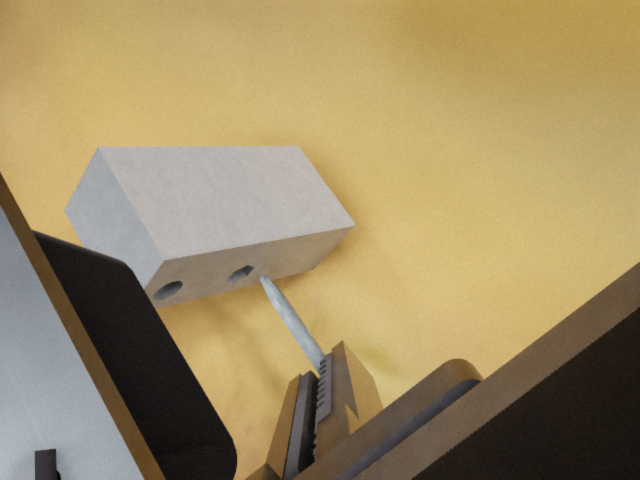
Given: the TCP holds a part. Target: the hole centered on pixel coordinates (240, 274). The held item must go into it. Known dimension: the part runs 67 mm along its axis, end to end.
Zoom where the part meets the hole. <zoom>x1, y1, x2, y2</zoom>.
<zoom>200, 250, 330, 380</zoom>
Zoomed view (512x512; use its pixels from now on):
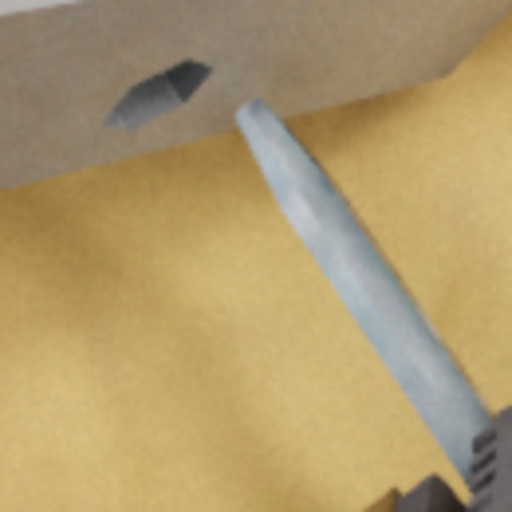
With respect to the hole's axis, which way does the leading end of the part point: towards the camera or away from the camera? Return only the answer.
Away
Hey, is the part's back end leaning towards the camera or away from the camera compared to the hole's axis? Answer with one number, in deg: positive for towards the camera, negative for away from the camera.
5
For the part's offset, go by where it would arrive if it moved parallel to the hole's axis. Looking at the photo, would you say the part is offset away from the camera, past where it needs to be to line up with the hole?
Yes
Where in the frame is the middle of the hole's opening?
(158, 95)
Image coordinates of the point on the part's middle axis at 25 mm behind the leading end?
(446, 397)
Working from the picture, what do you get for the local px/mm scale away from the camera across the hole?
5.1
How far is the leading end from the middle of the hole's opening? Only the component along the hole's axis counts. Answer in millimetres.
2 mm
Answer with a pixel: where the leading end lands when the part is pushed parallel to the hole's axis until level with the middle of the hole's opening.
(238, 90)
